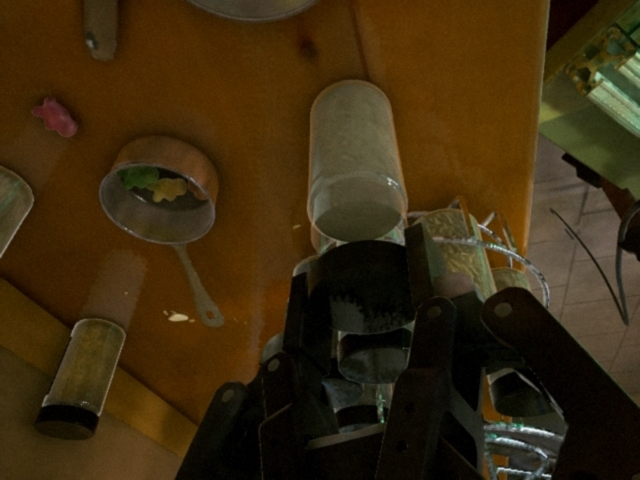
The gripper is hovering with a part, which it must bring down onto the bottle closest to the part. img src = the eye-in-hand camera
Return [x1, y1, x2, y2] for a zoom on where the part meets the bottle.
[310, 150, 520, 360]
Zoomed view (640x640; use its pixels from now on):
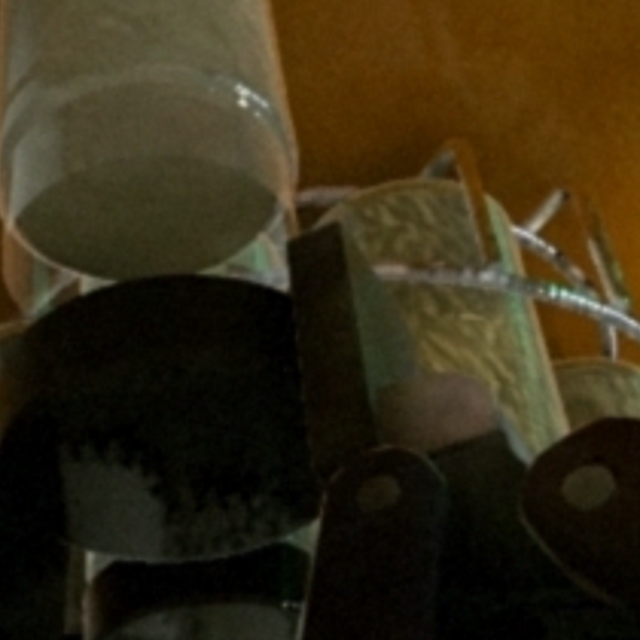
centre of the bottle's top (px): (145, 195)
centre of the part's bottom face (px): (172, 389)
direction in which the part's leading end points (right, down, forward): [-0.01, -0.75, 0.66]
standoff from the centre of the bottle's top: 32 mm
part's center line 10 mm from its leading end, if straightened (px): (177, 455)
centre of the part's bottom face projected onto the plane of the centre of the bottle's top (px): (157, 207)

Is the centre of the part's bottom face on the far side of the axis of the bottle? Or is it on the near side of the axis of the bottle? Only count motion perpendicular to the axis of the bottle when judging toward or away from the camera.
far side

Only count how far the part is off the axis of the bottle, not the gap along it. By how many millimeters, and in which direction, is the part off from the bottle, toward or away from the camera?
3 mm away from the camera

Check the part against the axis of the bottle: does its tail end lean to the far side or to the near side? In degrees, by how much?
0°

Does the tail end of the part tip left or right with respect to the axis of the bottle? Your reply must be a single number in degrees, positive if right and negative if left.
+1

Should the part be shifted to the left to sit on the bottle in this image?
Yes
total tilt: 1°
